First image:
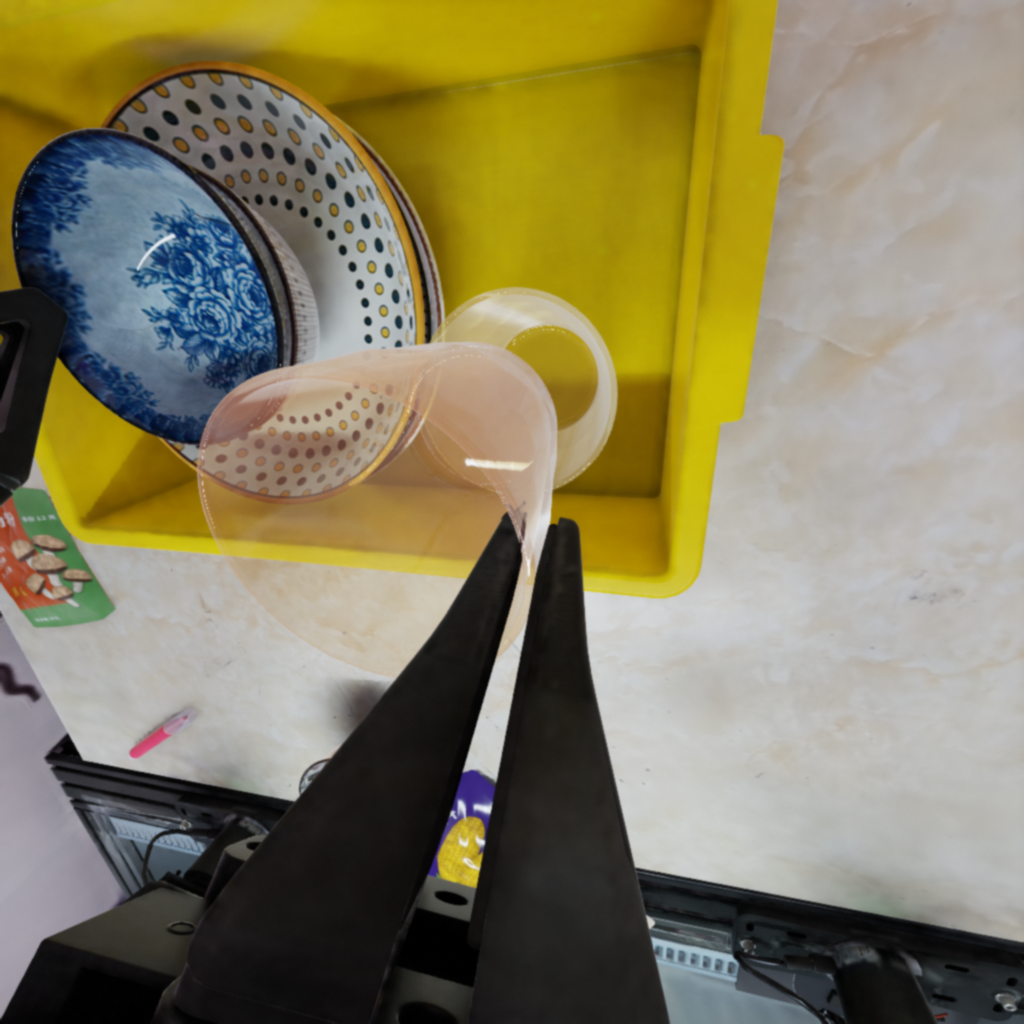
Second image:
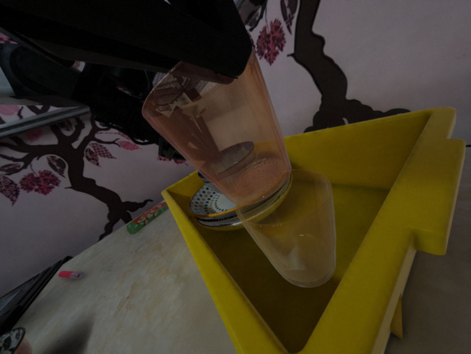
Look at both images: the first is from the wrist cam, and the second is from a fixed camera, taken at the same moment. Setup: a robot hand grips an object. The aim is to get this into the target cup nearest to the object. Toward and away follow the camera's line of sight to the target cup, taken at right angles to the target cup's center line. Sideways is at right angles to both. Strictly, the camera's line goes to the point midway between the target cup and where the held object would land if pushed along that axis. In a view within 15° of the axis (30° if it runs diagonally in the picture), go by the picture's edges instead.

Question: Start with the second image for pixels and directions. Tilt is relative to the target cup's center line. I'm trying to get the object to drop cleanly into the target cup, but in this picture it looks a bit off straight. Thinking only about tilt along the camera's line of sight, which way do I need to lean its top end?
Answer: Away from the camera

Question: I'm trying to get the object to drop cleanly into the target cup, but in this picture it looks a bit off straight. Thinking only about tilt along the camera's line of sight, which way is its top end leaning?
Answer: Toward the camera

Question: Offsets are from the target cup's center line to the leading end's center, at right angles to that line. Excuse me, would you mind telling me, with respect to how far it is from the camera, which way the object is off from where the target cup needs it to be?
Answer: Too far from the camera

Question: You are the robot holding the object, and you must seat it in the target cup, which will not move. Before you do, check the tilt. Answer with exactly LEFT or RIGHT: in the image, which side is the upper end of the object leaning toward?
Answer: LEFT

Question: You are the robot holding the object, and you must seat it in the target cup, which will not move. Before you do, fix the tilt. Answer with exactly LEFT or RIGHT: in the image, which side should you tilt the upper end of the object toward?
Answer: RIGHT

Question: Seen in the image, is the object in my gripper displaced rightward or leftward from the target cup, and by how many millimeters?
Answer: Leftward, 11.7 mm

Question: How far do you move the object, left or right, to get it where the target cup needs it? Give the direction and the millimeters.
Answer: 11.7 mm right

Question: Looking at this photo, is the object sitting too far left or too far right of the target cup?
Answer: It's sitting too far left.
